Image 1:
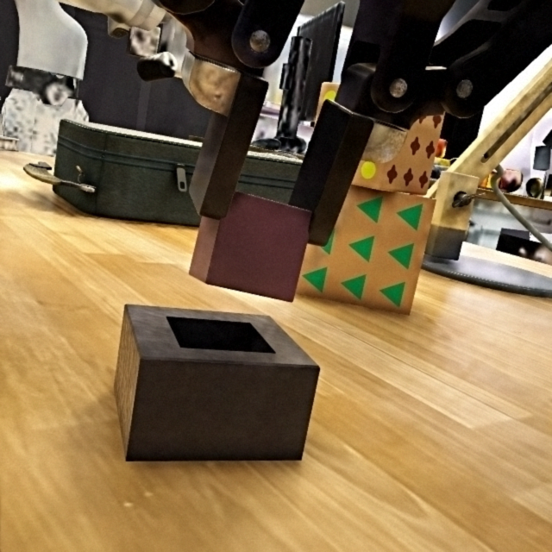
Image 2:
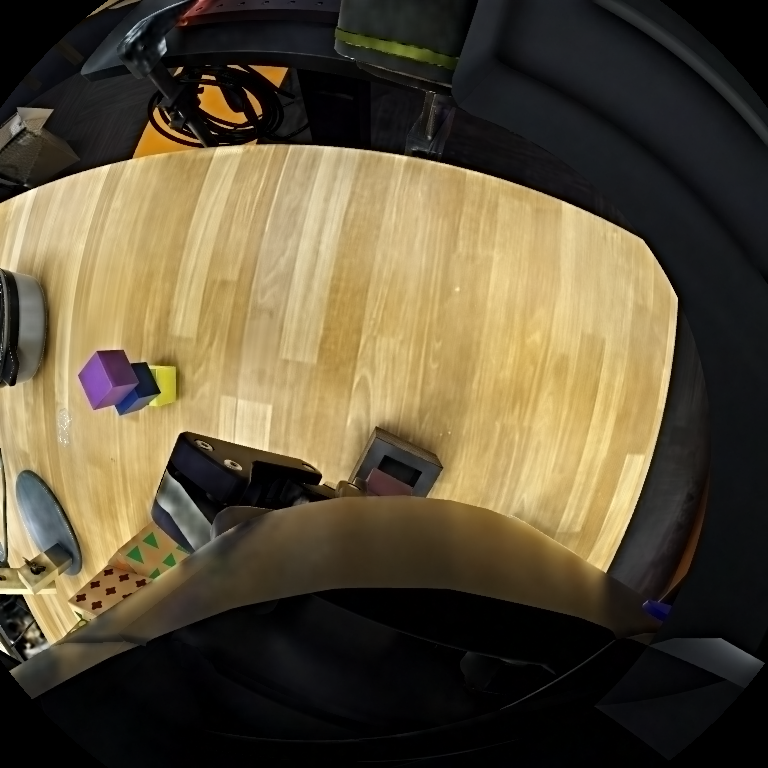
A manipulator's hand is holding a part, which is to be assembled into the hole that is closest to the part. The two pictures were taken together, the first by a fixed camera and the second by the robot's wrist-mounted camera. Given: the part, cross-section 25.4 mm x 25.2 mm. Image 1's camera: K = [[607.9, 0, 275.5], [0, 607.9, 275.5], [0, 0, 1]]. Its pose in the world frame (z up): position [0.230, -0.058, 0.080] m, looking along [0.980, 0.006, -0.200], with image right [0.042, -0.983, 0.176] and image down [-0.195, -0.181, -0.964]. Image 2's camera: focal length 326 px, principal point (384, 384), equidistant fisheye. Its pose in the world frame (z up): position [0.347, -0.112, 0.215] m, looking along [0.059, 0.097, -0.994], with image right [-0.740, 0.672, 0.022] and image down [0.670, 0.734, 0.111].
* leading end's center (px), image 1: (238, 288)
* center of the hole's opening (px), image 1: (218, 334)
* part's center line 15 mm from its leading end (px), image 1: (250, 237)
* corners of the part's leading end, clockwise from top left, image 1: (187, 274), (265, 291), (293, 303), (205, 284)
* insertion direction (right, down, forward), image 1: [-0.18, 0.96, 0.20]
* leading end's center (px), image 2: (383, 493)
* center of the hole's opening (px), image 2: (394, 480)
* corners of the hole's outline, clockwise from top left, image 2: (384, 454), (422, 471), (402, 505), (365, 489)
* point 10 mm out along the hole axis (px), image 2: (394, 487)
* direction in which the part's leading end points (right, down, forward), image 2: [0.14, -0.19, 0.97]
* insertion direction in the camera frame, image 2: [-0.02, -0.11, 0.99]
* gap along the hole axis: 12.5 mm
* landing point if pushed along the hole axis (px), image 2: (382, 484)
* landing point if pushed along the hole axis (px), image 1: (231, 329)
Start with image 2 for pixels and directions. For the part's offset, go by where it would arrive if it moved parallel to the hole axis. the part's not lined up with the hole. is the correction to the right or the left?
to the right
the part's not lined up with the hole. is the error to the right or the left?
to the left
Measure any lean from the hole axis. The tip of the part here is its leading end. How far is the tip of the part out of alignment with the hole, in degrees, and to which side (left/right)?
9.9 degrees, right
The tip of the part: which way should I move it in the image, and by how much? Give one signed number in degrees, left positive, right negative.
9.9°
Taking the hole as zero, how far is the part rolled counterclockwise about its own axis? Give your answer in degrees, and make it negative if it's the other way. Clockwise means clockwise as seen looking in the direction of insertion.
-1.5
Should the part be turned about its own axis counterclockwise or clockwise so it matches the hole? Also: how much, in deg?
1.5 degrees counterclockwise
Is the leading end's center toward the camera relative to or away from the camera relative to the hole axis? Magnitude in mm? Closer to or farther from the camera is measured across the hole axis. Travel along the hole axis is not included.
1.8 mm away
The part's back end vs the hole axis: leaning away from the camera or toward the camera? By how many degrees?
3.8 degrees away
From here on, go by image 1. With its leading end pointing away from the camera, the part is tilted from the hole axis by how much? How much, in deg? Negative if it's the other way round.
-9.9
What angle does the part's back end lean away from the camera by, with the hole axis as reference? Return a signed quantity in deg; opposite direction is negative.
9.9
